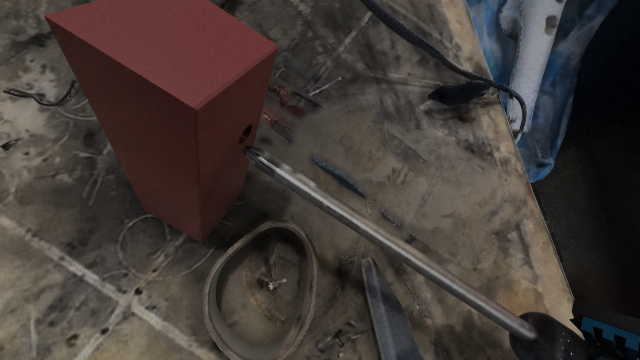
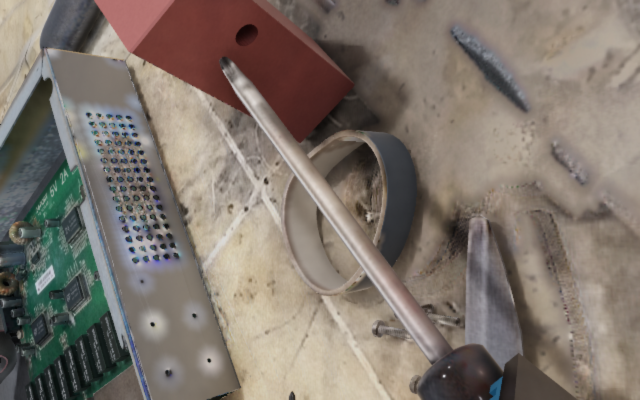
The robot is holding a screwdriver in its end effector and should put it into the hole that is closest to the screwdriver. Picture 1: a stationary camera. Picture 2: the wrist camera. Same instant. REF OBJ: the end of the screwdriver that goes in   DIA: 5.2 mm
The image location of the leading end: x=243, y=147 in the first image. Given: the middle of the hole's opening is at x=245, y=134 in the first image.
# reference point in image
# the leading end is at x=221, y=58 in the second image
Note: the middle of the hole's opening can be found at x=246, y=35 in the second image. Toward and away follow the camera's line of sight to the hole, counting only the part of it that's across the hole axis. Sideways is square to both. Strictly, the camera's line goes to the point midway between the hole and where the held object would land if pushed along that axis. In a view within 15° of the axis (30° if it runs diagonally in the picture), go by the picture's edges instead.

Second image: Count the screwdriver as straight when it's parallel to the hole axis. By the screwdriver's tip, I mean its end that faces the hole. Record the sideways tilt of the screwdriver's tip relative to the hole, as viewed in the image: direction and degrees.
Right, 1.7°
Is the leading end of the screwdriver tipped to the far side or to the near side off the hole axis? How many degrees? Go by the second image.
near side, 0.5°
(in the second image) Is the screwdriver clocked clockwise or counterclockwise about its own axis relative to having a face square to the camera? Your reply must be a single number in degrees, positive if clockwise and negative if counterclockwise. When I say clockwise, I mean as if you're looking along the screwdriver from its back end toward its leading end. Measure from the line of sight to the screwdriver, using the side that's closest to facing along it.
+0.9
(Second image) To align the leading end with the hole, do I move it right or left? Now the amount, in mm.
right, 9.3 mm
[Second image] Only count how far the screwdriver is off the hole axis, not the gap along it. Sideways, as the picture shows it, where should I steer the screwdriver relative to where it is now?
Further right
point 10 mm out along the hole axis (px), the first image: x=273, y=151
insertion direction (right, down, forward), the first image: [-0.85, -0.53, -0.06]
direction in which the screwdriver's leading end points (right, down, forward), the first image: [-0.83, -0.55, -0.05]
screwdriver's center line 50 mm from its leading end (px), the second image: x=316, y=187
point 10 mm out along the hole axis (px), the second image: x=264, y=56
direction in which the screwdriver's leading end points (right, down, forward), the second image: [-0.52, -0.72, 0.47]
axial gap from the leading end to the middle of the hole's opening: 4.2 mm
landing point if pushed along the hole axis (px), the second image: x=214, y=49
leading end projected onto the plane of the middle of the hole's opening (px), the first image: x=230, y=139
